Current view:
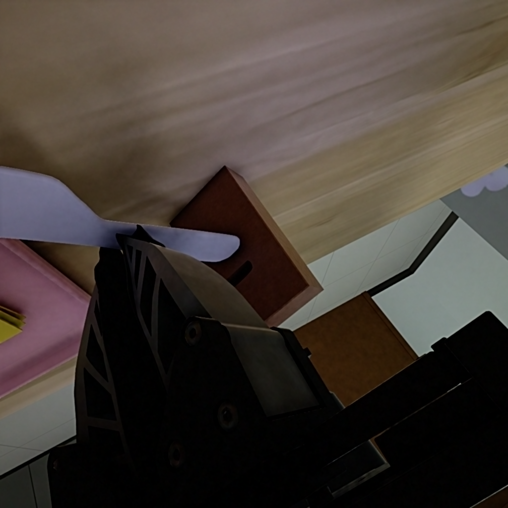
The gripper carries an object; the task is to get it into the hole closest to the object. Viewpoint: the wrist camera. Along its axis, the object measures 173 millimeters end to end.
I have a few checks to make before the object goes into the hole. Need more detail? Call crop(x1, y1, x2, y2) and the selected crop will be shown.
crop(130, 170, 280, 320)
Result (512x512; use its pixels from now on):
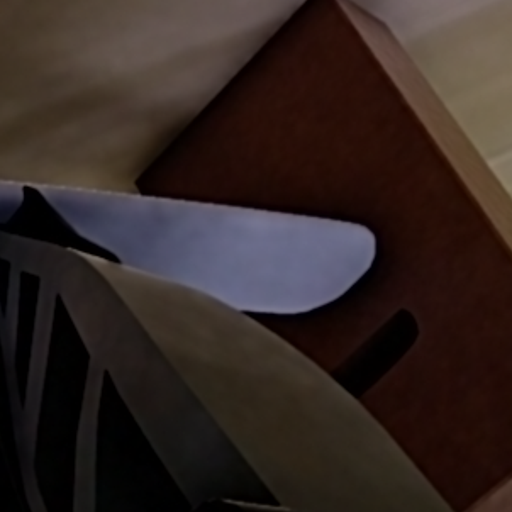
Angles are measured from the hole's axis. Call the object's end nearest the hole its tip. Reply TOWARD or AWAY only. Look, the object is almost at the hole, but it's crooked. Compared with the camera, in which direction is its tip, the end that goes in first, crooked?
AWAY
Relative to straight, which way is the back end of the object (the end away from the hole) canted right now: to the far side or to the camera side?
Camera side
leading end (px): (352, 277)
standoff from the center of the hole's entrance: 2.3 mm
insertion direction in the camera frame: [0.52, 0.18, 0.84]
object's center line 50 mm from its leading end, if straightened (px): (128, 206)
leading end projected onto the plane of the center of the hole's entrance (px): (360, 280)
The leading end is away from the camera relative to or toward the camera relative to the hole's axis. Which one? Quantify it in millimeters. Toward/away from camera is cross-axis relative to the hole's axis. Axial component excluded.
away, 5.0 mm
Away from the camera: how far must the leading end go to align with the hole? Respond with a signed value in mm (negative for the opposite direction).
-5.0
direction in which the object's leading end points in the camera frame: [0.48, 0.08, 0.87]
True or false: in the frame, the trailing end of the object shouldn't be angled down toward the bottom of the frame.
True
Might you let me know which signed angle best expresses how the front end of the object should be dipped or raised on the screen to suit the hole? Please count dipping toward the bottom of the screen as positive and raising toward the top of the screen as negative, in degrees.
+5°
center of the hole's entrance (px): (363, 367)
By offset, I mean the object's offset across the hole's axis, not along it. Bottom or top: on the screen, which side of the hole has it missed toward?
top
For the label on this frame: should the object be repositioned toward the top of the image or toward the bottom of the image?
Bottom
